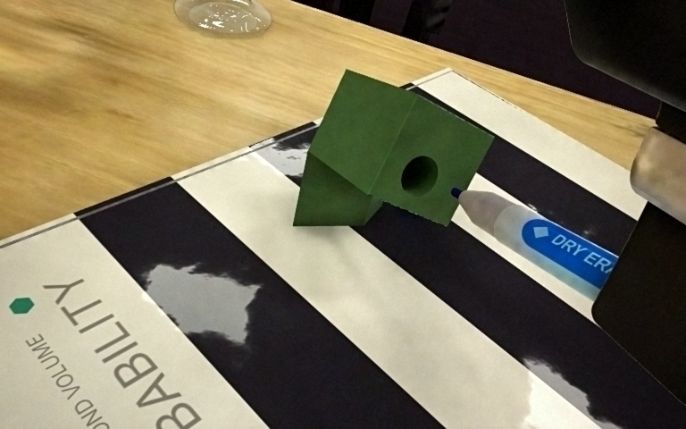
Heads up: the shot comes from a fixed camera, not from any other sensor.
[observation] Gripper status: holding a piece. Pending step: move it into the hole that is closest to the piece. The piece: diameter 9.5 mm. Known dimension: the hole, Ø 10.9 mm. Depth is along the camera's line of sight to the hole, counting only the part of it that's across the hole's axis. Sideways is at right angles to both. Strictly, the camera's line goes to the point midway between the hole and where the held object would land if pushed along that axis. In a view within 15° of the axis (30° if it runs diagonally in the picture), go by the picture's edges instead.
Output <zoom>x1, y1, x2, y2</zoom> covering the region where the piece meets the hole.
<zoom>320, 100, 550, 330</zoom>
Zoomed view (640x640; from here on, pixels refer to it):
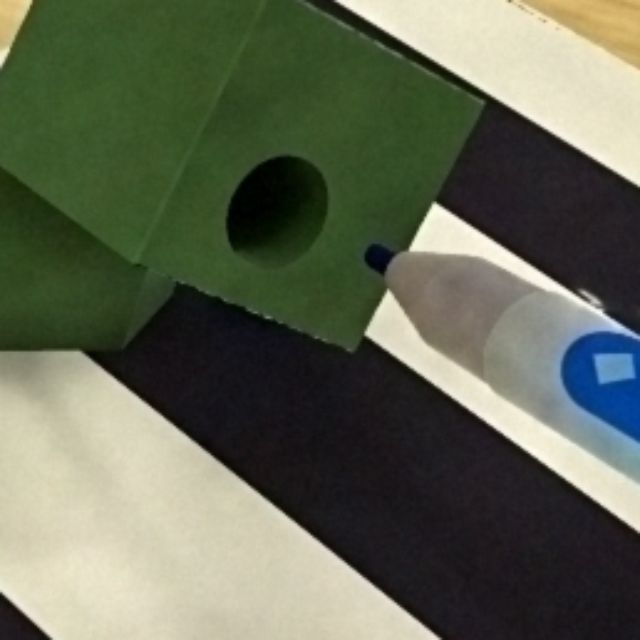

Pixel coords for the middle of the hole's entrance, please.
(278, 213)

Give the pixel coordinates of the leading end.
(370, 252)

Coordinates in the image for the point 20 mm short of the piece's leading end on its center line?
(513, 335)

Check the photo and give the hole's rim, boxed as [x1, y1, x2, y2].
[226, 155, 328, 269]

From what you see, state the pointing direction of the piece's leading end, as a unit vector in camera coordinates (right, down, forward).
[-0.42, -0.37, 0.83]

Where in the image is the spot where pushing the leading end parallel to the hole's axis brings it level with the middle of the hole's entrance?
(345, 238)

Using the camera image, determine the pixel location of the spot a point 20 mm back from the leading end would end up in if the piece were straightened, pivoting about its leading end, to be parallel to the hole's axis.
(512, 332)

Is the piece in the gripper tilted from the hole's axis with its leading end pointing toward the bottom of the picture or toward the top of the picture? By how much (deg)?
0 deg

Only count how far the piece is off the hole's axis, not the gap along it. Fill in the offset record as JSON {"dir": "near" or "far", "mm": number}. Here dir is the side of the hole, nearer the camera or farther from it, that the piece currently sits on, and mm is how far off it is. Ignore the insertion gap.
{"dir": "far", "mm": 8.4}

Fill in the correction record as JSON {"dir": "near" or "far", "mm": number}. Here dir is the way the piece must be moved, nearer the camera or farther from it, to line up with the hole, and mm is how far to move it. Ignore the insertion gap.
{"dir": "near", "mm": 8.4}

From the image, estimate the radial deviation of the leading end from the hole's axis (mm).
8.5
